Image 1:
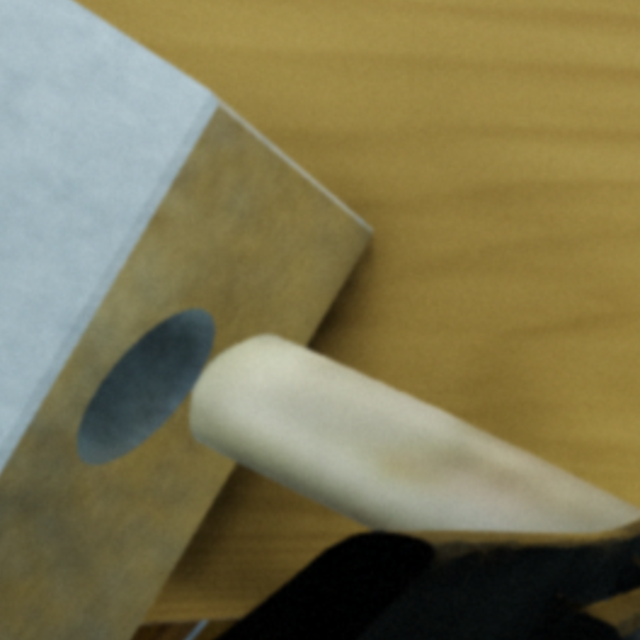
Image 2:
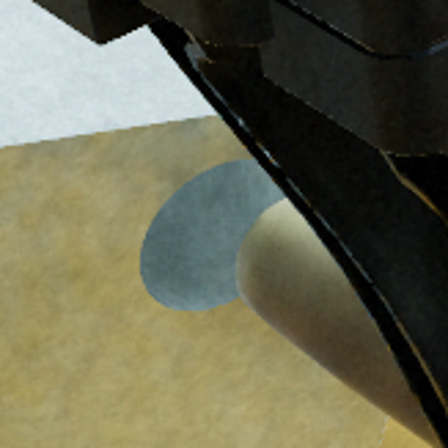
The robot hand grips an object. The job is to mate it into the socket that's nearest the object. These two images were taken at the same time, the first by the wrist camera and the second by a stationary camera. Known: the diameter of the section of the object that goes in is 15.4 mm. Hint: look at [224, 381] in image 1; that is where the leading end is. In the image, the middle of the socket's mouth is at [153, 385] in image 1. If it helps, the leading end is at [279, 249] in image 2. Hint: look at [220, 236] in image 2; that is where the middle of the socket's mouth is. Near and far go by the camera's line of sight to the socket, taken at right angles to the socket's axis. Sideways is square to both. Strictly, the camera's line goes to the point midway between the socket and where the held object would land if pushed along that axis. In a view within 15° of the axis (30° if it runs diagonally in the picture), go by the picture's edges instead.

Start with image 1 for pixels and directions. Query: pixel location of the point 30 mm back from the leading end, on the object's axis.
[492, 508]
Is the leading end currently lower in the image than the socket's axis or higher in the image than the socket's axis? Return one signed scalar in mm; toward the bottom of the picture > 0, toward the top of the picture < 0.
-3.5
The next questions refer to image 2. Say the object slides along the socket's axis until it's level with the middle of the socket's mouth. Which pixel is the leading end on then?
[254, 221]
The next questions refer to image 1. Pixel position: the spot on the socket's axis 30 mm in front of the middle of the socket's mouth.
[438, 513]
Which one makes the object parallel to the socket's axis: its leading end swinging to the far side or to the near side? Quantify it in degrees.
Near side, 12°
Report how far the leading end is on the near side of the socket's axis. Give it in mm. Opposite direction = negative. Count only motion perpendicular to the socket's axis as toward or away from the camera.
2.1
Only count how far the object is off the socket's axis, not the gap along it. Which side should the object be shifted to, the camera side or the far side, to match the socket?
The far side, 2.1 mm.
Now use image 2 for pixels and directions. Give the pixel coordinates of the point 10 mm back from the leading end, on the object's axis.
[334, 286]
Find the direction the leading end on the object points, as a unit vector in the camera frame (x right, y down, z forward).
[-0.54, -0.38, 0.75]
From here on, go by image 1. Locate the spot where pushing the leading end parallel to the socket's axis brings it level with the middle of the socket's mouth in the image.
[166, 353]
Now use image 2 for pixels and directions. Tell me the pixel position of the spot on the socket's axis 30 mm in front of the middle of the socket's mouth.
[367, 404]
